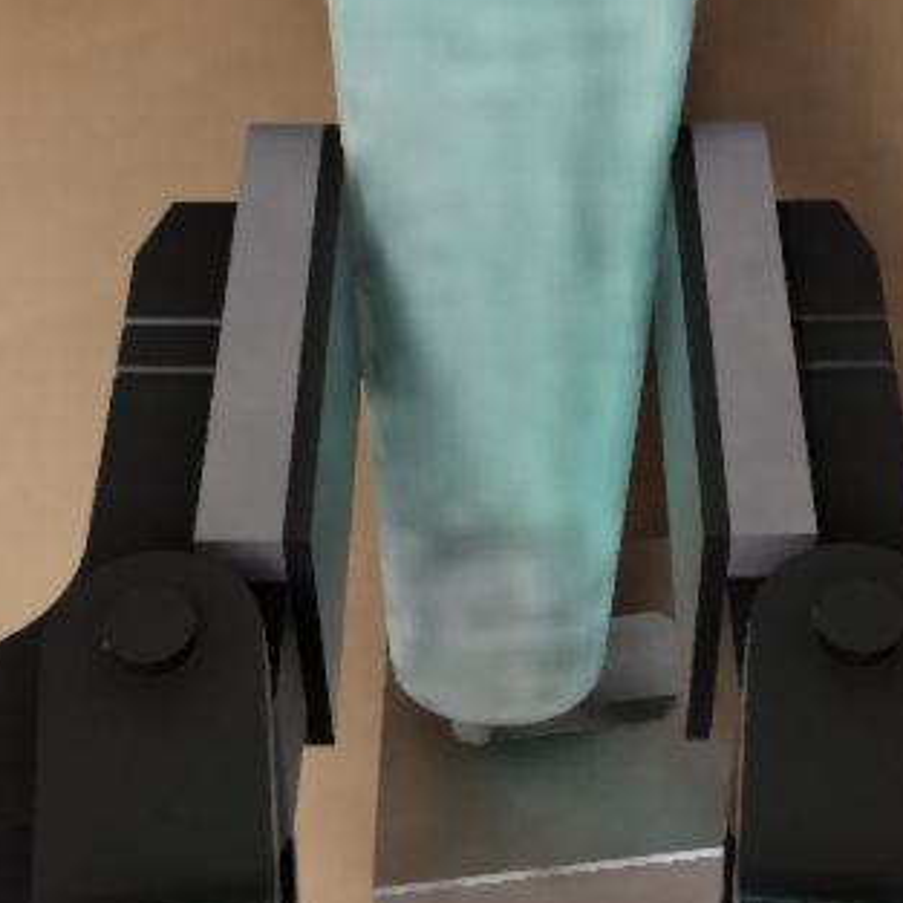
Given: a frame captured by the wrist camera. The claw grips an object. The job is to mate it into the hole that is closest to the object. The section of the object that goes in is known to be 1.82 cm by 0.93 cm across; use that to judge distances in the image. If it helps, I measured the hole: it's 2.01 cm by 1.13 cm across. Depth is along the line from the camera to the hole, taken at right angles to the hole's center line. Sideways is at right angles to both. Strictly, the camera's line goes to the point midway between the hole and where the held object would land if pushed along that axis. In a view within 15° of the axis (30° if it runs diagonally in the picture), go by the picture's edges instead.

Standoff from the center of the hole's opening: 3 mm
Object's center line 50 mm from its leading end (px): [506, 264]
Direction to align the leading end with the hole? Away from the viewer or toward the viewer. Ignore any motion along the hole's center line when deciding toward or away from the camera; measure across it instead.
Away
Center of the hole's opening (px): [564, 677]
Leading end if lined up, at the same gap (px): [555, 656]
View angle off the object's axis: 37 degrees
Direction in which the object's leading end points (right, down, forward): [-0.05, 0.72, 0.69]
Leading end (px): [499, 690]
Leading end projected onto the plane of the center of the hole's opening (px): [508, 711]
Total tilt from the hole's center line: 15 degrees
